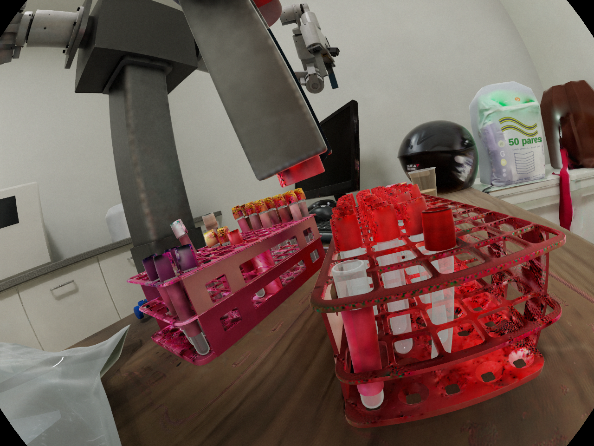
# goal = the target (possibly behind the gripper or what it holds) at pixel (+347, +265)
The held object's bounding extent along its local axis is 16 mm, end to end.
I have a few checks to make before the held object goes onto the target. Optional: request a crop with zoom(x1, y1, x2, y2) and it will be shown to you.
zoom(210, 130, 400, 320)
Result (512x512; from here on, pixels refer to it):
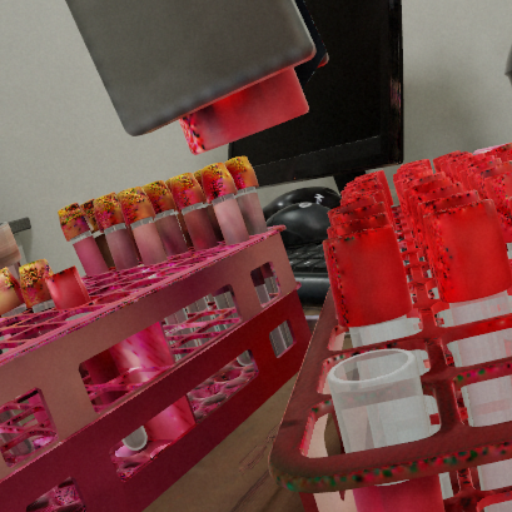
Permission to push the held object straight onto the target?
No. Tilt the held object's top 6 deg to the right and 4 deg away from the viewer, pivoting on its bottom. Move the held object 7 mm to the right and 2 mm away from the viewer. Then guide it straight on.
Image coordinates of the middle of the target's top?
(370, 365)
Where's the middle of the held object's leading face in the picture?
(251, 133)
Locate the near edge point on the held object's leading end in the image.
(249, 135)
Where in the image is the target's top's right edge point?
(415, 353)
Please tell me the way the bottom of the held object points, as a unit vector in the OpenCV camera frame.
[0.36, 0.92, 0.18]
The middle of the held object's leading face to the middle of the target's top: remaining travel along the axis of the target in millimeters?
31 mm
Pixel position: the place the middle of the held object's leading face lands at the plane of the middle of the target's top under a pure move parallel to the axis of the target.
(315, 383)
